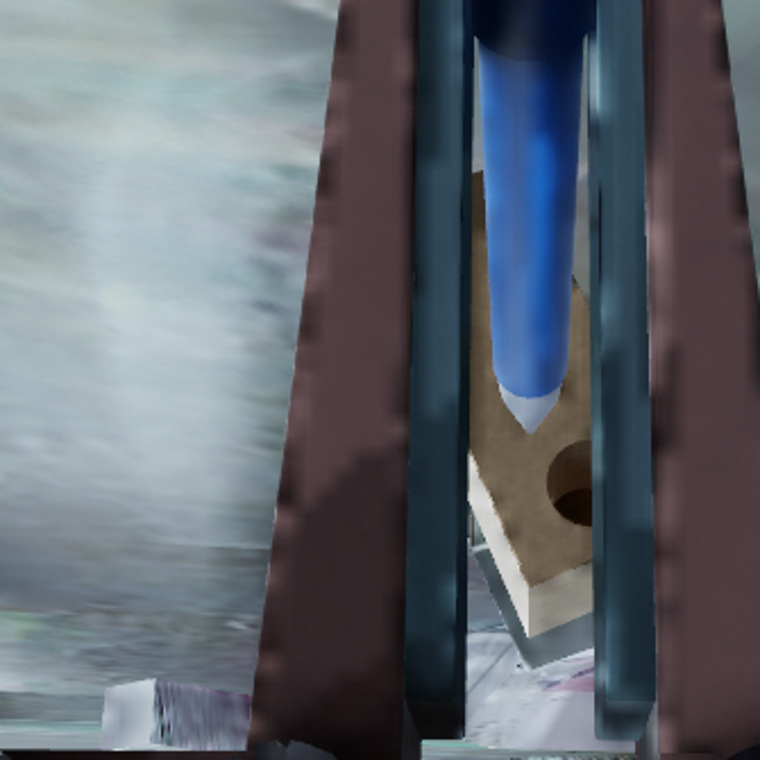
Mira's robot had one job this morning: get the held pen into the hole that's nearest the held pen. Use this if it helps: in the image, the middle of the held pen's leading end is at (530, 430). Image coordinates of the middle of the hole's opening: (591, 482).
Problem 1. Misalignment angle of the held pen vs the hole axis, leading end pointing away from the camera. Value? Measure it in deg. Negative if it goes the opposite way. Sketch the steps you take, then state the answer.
Leading end at (530, 430)
50 mm back along its center line: (530, 257)
If it were straight, that would be at (529, 271)
The difference has a component of 14.8 px farther from the camera
At about 9.41 px/mm, that's 14.8 / 9.41 = 1.6 mm
Its back end leans asin(1.6 / 50) = 2° that way, so its leading end points closer to the camera
Final answer: -2

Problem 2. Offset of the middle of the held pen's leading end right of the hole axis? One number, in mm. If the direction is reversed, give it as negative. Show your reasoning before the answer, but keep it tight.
Leading end at (530, 430), hole at (591, 482)
Gap along the axis ≈ 38.9 mm
Pushed straight in, it lands at (530, 515)
Its miss has a component of 59.0 px left
Scale that way ≈ 7.05 px/mm
Offset = 59.0 / 7.05 = 8.4 mm
Final answer: -8.4

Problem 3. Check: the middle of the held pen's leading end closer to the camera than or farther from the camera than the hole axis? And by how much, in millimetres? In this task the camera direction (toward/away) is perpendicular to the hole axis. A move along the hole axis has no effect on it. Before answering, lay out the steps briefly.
Leading end at (530, 430), hole at (591, 482)
Gap along the axis ≈ 38.9 mm
Pushed straight in, it lands at (530, 515)
Its miss has a component of 36.4 px closer to the camera
Scale that way ≈ 6.81 px/mm
Offset = 36.4 / 6.81 = 5.3 mm
Final answer: closer, 5.3 mm

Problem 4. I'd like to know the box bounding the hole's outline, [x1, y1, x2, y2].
[546, 439, 636, 526]

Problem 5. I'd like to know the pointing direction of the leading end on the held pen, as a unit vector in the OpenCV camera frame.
[0.02, 0.41, 0.91]

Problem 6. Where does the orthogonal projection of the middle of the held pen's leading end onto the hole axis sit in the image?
(600, 393)
